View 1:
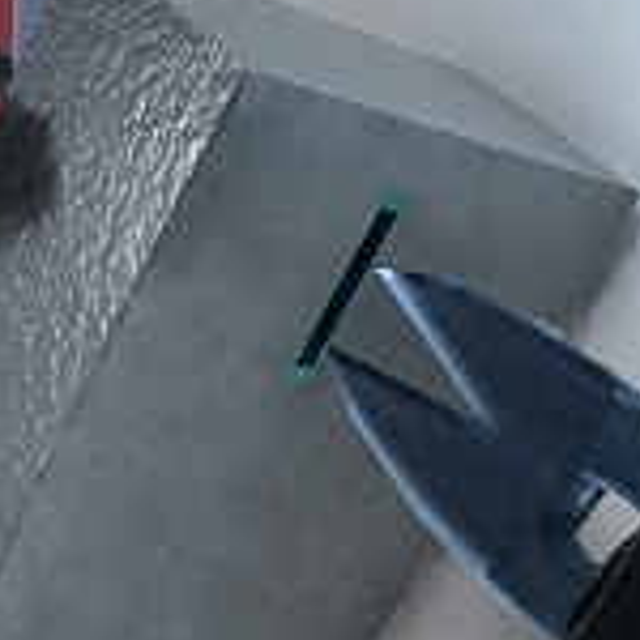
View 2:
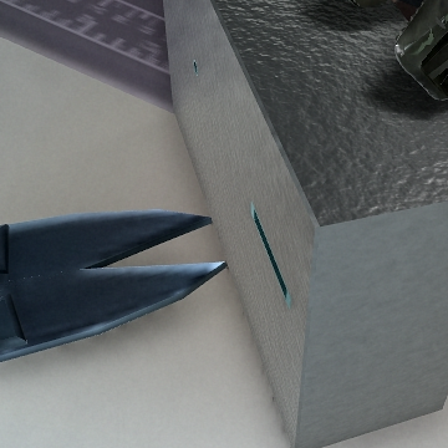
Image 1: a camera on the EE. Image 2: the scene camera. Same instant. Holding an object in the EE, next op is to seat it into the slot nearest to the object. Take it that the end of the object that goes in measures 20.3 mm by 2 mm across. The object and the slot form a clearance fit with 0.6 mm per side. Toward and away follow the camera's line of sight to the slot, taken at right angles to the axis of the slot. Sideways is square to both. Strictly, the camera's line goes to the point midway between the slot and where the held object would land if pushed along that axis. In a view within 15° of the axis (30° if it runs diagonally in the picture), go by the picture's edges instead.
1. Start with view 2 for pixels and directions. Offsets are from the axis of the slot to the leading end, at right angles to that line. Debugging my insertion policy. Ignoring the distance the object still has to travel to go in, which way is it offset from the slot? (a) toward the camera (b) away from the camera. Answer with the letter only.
a

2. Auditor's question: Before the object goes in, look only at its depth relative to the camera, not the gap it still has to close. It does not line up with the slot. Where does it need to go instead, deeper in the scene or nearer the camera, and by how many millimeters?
Deeper in the scene, 9.0 mm

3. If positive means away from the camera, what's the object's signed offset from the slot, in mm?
-9.0 mm

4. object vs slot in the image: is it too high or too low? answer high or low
high

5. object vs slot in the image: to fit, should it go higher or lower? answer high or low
low

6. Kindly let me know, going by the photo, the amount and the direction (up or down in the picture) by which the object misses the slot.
Up, 3.8 mm
